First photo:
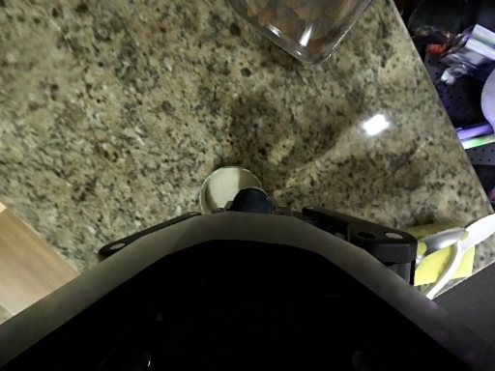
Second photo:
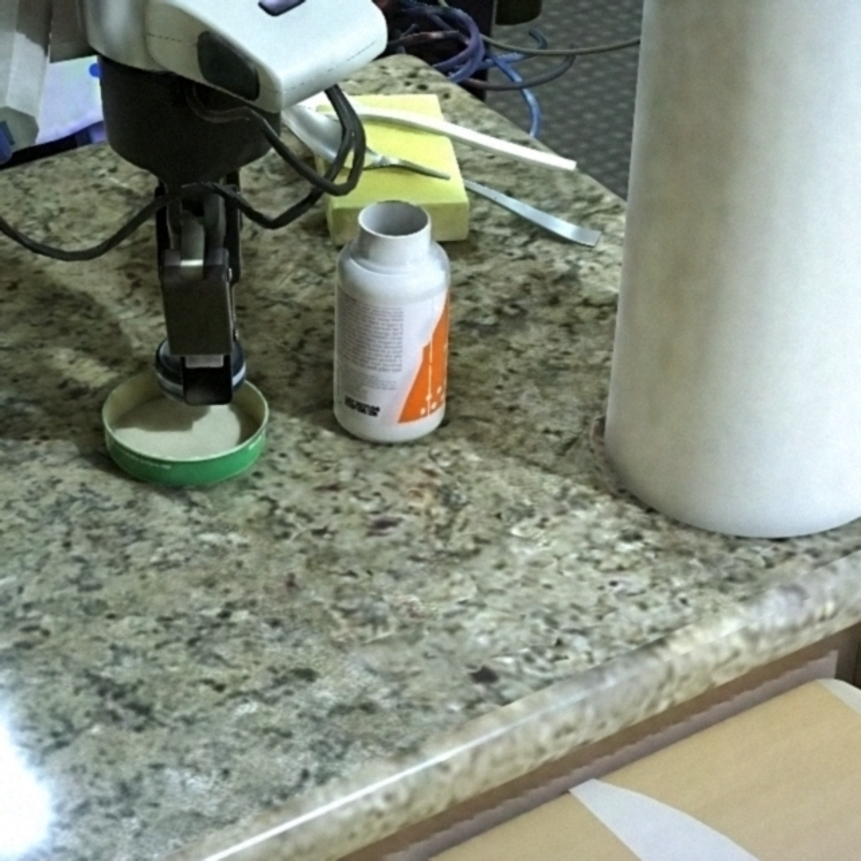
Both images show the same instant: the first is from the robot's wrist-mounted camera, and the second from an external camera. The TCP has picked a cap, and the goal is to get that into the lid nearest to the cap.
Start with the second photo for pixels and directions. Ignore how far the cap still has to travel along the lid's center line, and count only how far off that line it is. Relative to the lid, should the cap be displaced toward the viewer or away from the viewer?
Toward the viewer
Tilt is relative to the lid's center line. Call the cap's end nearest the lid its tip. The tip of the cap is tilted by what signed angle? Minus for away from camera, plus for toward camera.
-4.0°
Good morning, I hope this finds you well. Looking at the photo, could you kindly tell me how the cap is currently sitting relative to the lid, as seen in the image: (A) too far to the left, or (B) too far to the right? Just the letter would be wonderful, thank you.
B
